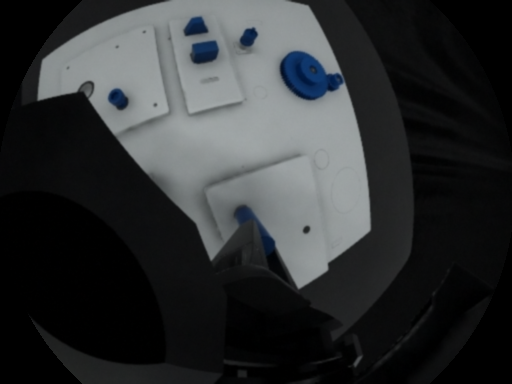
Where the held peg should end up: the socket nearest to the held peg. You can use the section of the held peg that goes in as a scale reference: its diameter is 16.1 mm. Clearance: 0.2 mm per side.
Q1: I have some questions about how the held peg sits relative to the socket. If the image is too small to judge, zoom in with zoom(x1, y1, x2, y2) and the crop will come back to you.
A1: zoom(180, 170, 280, 270)
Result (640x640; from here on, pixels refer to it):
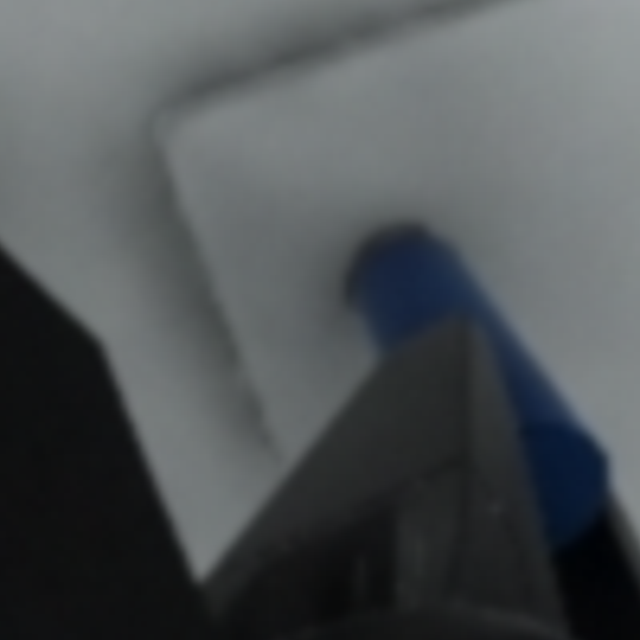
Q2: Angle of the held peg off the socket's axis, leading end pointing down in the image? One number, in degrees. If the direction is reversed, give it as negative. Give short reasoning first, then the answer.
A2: Leading end at (411,288)
30 mm back along its center line: (477,399)
If it were straight, that would be at (490,356)
The difference has a component of 43.1 px down in the image
At about 8.55 px/mm, that's 43.1 / 8.55 = 5.0 mm
Its back end leans asin(5.0 / 30) = 10° that way, so its leading end points up in the image
Answer: -10
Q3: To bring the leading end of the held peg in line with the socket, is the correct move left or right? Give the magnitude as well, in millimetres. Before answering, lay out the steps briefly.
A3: Leading end at (411,288), socket at (406,283)
Gap along the axis ≈ 3.2 mm
Pushed straight in, it lands at (404,282)
Its miss has a component of 2.4 px left
Scale that way ≈ 7.1 px/mm
Offset = 2.4 / 7.1 = 0.3 mm
Answer: 0.3 mm right
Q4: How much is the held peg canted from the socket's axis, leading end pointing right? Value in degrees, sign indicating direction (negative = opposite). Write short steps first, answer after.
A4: Leading end at (411,288)
30 mm back along its center line: (477,399)
If it were straight, that would be at (490,356)
The difference has a component of 11.5 px left
At about 8.64 px/mm, that's 11.5 / 8.64 = 1.3 mm
Its back end leans asin(1.3 / 30) = 2° that way, so its leading end points right
Answer: 2
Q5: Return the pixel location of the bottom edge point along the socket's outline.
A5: (407,342)
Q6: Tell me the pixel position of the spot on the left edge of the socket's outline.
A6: (345,288)
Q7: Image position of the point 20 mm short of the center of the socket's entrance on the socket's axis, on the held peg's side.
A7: (454,323)
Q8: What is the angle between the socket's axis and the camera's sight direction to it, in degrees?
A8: 22
